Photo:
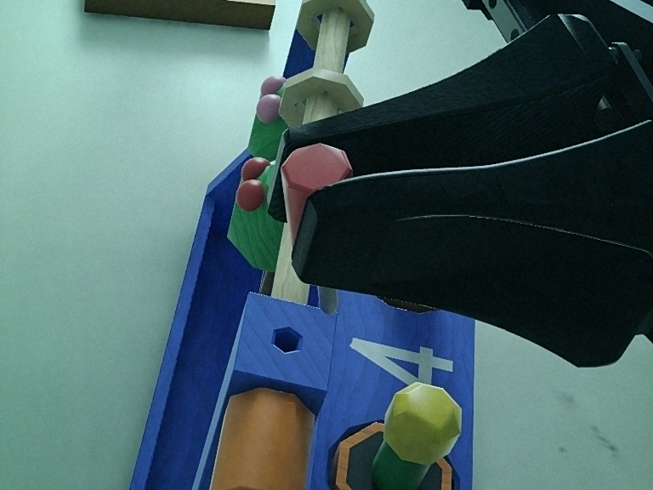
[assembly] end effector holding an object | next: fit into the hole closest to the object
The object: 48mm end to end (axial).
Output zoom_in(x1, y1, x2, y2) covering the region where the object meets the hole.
zoom_in(220, 270, 370, 420)
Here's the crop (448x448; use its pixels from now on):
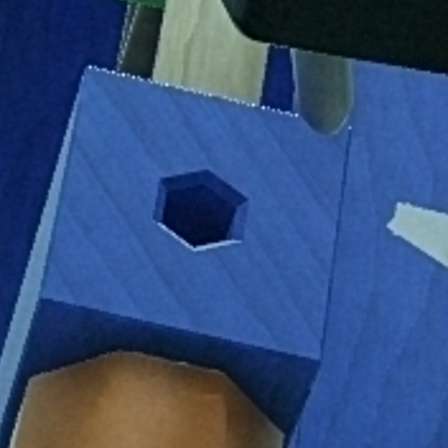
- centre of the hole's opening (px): (200, 209)
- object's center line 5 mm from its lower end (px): (323, 86)
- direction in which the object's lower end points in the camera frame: [0.06, 0.63, 0.77]
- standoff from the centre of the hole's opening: 13.0 mm
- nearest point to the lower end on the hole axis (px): (236, 105)
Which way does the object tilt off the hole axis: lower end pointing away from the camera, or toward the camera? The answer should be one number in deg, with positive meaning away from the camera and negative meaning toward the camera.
+7.9
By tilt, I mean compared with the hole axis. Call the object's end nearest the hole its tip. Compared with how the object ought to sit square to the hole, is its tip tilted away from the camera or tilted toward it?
Away from the camera
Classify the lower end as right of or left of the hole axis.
right
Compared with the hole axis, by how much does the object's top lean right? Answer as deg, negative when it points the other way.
-15.0
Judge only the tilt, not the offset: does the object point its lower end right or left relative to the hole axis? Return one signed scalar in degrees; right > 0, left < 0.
+15.0
